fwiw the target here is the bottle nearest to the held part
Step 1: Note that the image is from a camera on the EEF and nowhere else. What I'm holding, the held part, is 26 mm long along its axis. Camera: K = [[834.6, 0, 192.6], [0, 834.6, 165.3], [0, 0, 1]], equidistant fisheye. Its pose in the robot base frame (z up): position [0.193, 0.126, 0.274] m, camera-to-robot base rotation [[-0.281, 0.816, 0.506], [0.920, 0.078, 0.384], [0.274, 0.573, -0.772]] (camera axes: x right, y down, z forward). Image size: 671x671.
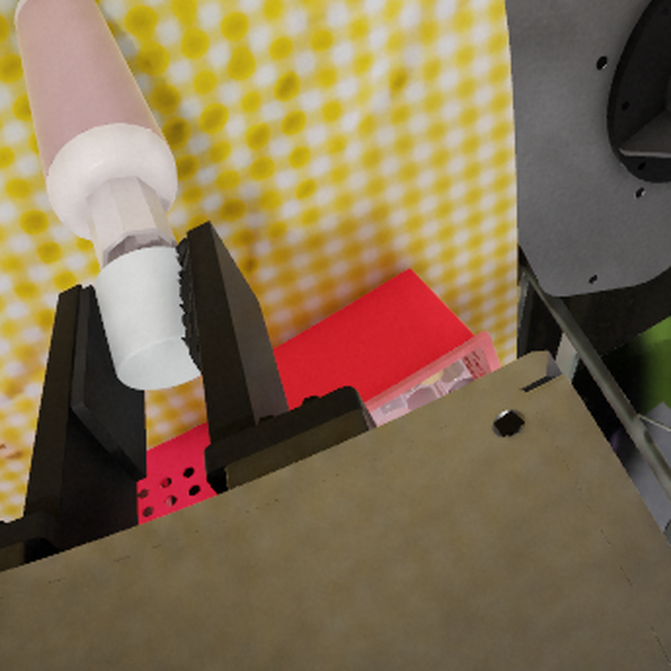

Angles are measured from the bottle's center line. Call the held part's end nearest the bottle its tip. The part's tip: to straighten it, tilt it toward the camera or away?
Away, by 13°.

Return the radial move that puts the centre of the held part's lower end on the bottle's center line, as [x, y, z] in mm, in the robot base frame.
[-2.4, -0.9, 0.0]

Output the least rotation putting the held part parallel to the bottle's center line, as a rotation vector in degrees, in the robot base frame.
[4, -12, 0]

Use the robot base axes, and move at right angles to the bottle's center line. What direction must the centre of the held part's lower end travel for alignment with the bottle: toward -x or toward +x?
-x

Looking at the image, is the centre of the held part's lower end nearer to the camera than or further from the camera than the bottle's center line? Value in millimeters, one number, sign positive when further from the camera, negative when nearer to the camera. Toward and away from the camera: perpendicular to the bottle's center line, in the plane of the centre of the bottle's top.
2.5

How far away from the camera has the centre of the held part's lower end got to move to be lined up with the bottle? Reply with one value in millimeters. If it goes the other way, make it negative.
-2.5

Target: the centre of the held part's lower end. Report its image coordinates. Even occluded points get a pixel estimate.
(144, 276)

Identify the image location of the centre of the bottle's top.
(139, 258)

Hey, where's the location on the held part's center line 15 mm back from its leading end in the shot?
(159, 326)

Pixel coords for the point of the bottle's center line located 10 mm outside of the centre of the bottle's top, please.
(148, 285)

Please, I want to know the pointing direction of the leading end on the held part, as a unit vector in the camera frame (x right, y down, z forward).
[-0.27, -0.74, 0.62]

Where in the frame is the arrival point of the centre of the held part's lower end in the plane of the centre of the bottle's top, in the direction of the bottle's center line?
(140, 265)
